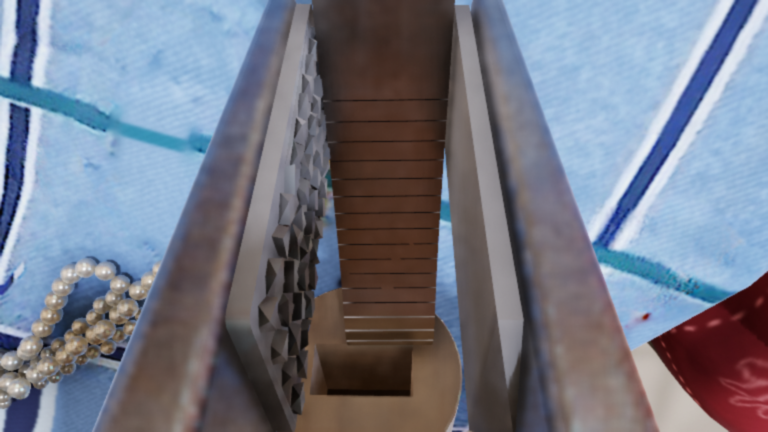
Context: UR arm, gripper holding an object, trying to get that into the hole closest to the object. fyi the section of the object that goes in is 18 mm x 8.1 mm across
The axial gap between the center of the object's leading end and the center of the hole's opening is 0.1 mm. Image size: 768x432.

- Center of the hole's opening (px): (362, 369)
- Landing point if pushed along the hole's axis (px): (390, 340)
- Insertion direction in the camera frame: [0.02, 0.61, 0.79]
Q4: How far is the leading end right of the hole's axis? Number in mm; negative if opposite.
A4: +6
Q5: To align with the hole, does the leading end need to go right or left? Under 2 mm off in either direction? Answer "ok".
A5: Left
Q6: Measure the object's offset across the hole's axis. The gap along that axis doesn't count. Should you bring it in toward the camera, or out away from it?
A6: In toward the camera
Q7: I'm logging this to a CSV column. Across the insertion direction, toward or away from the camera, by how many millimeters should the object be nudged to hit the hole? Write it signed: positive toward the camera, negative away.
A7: 6
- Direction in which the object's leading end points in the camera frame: [0.02, 0.78, 0.63]
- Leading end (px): (390, 340)
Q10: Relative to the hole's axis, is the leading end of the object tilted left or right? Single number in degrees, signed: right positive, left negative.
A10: -1.0
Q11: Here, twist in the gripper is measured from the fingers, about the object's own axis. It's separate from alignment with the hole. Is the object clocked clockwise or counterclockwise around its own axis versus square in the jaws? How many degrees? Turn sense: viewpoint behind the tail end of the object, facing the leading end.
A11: Counterclockwise, 0.6 deg
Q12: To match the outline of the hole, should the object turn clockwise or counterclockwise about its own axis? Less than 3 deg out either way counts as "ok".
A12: ok
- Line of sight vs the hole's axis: 22.5 deg
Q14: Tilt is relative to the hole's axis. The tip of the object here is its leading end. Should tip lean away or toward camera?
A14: away
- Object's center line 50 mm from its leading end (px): (386, 140)
